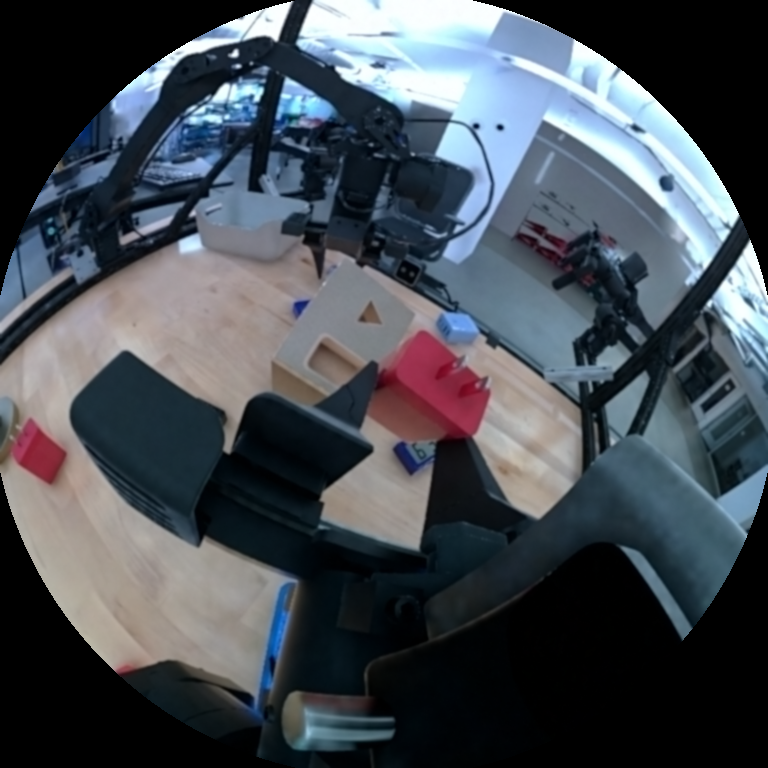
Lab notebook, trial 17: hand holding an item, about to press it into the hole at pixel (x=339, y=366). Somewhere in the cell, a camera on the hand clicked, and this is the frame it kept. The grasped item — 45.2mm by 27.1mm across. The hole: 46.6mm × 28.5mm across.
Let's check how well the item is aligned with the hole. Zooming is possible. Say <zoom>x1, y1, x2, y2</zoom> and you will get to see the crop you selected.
<zoom>250, 290, 500, 540</zoom>
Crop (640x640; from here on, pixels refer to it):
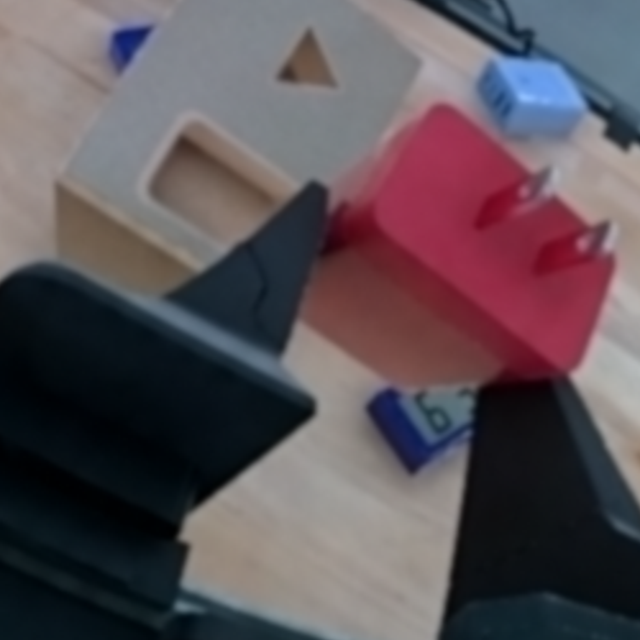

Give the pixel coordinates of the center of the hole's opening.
[228, 194]

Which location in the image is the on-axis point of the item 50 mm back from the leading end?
[492, 245]

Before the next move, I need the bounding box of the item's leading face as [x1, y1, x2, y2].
[247, 191, 456, 399]

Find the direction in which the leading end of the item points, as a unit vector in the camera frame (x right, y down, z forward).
[-0.42, 0.24, 0.88]

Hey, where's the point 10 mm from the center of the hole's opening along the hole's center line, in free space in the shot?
[239, 193]

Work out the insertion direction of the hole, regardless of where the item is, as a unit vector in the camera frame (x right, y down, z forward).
[-0.47, -0.01, 0.88]

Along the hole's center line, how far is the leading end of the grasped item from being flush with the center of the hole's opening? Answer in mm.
65.9 mm

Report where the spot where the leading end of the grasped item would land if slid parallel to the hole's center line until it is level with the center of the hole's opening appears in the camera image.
[254, 278]

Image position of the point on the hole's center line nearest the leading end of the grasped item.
[325, 180]

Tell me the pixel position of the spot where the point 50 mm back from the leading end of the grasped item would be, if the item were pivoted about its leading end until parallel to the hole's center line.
[508, 320]

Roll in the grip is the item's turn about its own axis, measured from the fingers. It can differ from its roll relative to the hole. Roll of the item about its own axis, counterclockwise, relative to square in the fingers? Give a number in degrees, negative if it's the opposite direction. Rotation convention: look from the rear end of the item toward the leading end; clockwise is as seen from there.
-6.7

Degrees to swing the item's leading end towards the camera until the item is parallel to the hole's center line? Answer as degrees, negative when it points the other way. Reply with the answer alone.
3.1

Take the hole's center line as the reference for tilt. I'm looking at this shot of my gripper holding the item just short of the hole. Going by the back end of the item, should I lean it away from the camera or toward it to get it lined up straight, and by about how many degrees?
Away from the camera, 3.1°

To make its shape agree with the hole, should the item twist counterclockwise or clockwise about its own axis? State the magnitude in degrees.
counterclockwise, 6.2°

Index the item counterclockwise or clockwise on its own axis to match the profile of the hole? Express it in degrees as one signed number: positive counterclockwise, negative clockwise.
6.2

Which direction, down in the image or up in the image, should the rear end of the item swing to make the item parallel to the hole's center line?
down

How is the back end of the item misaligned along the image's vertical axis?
Tilted up

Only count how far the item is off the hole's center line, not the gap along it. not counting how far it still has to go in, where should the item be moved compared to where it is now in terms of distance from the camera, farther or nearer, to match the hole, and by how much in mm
nearer, 9.3 mm

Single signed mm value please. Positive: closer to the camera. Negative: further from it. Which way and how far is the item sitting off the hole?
-9.3
